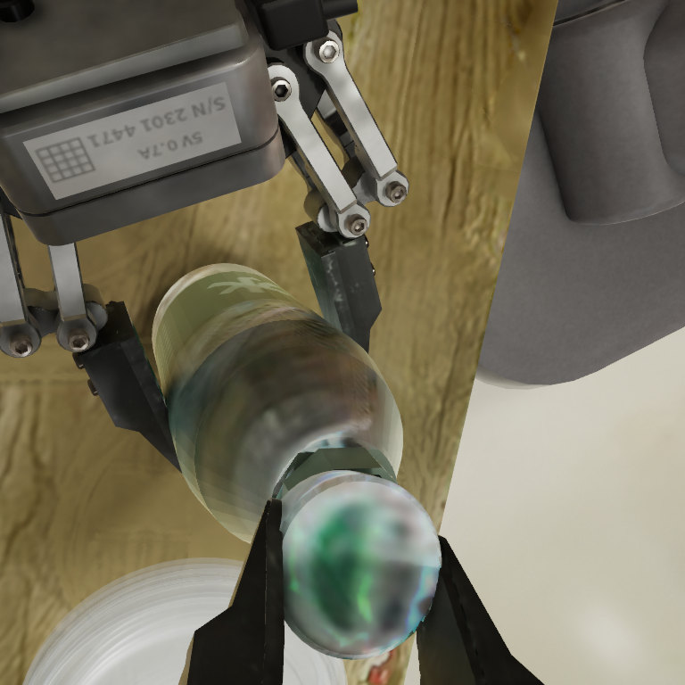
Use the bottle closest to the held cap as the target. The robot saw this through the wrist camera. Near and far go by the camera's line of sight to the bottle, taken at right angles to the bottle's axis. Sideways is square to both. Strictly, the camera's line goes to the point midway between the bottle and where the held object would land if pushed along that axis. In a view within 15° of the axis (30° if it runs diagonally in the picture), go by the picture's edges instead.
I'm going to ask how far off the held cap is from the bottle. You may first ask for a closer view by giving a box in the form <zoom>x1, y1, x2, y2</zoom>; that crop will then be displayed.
<zoom>220, 405, 500, 685</zoom>
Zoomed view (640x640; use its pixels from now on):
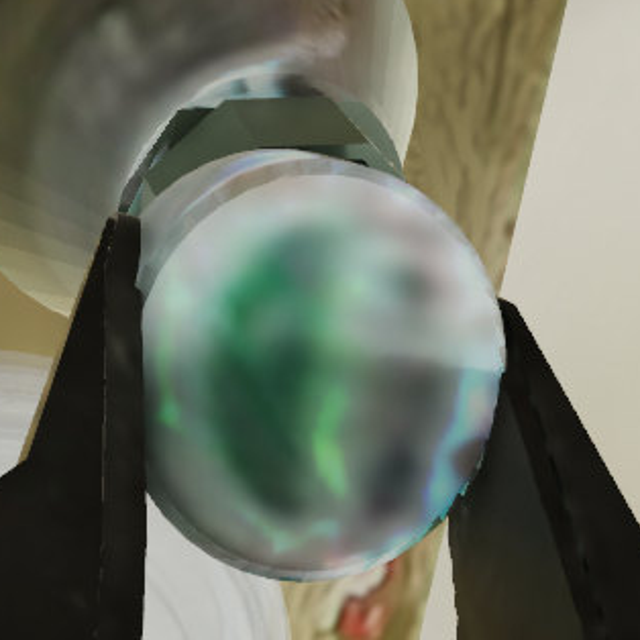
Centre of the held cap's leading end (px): (274, 337)
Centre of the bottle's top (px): (304, 276)
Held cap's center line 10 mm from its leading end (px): (305, 361)
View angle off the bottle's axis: 32.4°
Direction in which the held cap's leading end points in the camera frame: [-0.24, 0.08, 0.97]
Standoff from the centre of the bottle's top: 5.5 mm
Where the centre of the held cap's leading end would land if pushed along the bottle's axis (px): (255, 305)
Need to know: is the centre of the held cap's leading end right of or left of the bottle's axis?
Left
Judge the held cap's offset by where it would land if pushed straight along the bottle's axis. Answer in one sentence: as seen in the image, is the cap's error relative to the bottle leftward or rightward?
Its error is leftward.
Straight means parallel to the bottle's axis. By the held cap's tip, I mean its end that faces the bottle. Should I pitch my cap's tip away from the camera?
No.
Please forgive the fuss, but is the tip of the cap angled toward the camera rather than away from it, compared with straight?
No
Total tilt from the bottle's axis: 18.6°
